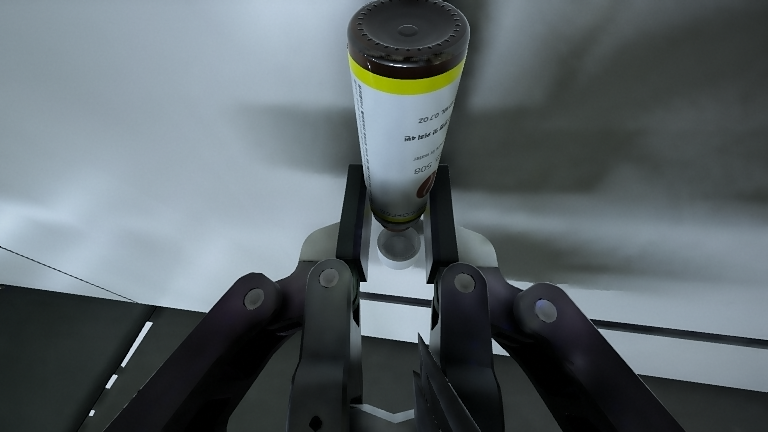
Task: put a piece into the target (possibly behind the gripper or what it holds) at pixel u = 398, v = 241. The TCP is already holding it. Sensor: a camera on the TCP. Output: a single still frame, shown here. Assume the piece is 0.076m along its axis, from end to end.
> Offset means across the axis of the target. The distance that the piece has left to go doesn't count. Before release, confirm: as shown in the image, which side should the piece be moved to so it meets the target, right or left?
Right

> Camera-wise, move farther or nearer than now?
Nearer

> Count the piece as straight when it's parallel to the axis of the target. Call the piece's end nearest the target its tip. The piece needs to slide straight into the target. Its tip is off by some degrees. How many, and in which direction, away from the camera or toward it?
7 degrees, away from the camera.
